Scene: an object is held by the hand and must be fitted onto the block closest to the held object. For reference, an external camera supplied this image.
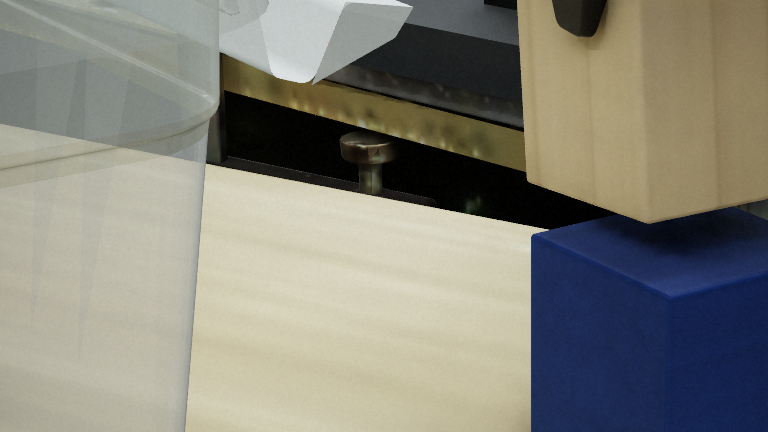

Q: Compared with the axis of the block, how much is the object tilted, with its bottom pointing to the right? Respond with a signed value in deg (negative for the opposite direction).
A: 3
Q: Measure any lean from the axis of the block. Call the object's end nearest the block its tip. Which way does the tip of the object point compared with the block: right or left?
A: Right
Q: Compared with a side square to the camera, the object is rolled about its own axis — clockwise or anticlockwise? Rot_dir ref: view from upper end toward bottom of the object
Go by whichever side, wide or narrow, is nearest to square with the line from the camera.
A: Anticlockwise
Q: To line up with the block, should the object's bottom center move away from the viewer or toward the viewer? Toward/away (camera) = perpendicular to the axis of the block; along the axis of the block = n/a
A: Toward
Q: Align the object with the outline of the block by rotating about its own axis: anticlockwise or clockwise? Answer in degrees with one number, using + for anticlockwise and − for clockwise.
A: 4
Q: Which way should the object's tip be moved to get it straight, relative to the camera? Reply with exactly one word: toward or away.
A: away
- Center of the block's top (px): (687,241)
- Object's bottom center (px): (679,183)
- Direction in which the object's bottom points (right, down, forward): [0.07, 0.97, 0.25]
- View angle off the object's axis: 76°
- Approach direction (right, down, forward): [0.02, 0.95, 0.32]
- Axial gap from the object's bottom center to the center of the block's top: 10 mm
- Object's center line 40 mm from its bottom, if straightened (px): (682,14)
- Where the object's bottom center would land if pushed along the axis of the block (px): (678,227)
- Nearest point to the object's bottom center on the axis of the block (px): (688,198)
